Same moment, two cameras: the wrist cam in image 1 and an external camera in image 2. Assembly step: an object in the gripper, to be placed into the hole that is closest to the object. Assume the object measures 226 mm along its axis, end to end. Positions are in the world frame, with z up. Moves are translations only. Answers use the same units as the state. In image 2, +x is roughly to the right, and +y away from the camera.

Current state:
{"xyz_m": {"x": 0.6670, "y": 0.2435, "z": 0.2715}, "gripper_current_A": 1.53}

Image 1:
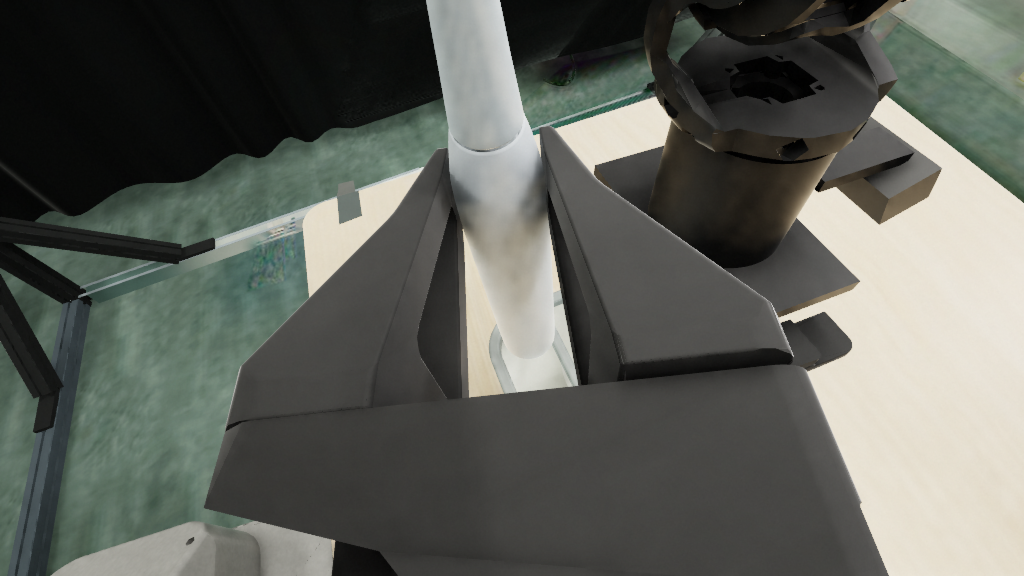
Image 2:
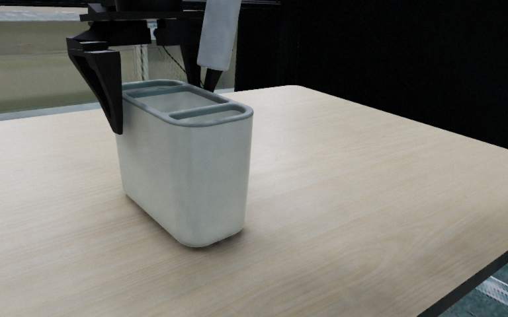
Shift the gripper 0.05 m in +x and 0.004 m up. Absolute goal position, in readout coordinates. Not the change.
{"x": 0.7170, "y": 0.2435, "z": 0.2755}
